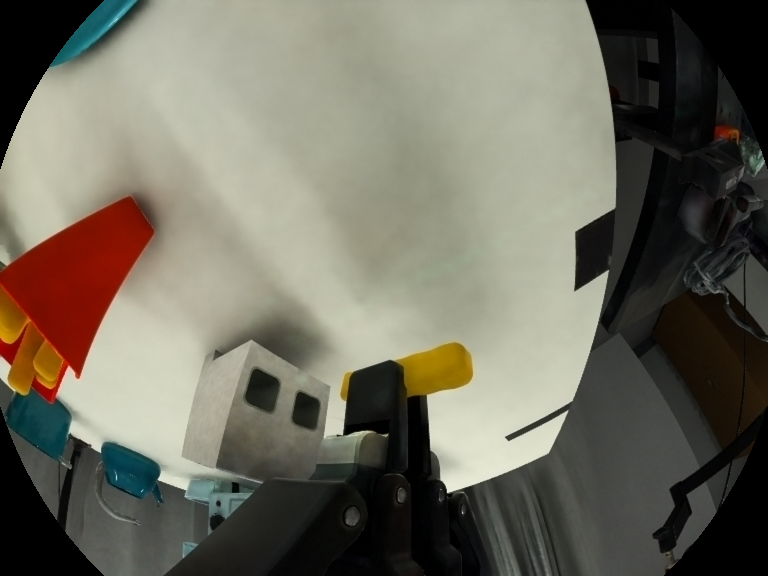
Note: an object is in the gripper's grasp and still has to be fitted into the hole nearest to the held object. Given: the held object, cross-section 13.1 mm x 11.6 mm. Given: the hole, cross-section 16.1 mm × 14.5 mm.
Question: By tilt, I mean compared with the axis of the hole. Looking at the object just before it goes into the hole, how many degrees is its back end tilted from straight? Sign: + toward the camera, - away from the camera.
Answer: +2°
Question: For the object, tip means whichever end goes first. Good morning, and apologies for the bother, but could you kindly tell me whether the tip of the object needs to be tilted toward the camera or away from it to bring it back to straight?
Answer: Toward
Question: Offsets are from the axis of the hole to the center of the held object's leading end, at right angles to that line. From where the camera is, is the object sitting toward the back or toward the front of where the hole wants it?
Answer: back
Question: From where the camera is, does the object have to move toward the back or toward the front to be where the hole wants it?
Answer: front
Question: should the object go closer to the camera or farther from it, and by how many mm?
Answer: closer to the camera, 3.0 mm
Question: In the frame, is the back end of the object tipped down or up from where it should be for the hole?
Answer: down
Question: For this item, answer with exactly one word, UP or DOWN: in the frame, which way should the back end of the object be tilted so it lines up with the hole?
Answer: UP
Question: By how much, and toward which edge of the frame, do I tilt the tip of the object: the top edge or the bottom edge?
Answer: 2° toward the bottom edge
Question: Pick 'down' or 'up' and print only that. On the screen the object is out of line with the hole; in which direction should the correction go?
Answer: down
